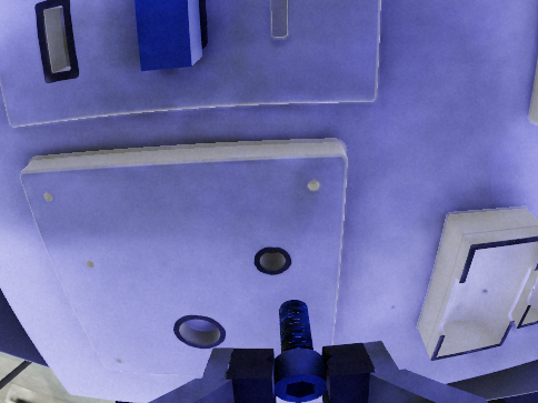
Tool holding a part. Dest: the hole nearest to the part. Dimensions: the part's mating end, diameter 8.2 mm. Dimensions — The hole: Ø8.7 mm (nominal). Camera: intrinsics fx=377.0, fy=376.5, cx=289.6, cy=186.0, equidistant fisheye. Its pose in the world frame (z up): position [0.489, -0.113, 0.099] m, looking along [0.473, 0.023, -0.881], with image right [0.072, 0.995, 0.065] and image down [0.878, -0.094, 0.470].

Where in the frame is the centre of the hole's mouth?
(272, 261)

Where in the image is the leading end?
(293, 308)

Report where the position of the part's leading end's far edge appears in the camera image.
(293, 318)

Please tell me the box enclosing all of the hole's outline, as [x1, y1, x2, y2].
[259, 251, 285, 270]

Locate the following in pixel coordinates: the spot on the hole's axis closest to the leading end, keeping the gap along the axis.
(275, 317)

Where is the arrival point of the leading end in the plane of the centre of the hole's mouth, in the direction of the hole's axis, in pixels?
(287, 252)

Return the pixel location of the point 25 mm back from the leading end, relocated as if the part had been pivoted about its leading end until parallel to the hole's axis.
(300, 381)

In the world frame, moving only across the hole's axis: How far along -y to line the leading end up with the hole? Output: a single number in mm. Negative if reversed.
5.5

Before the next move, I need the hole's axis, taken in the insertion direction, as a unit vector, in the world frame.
[0.00, 0.00, -1.00]

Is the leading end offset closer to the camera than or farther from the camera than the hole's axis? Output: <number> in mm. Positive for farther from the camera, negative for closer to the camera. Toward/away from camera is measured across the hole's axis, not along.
-3.4

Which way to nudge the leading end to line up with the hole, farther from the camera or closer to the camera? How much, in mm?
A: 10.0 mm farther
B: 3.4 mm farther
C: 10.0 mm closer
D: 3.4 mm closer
B

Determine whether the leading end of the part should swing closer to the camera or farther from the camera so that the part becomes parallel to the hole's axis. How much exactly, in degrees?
Closer, 2°

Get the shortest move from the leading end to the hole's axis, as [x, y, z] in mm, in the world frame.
[3.2, -5.5, 0.0]

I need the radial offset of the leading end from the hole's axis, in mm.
6.4 mm
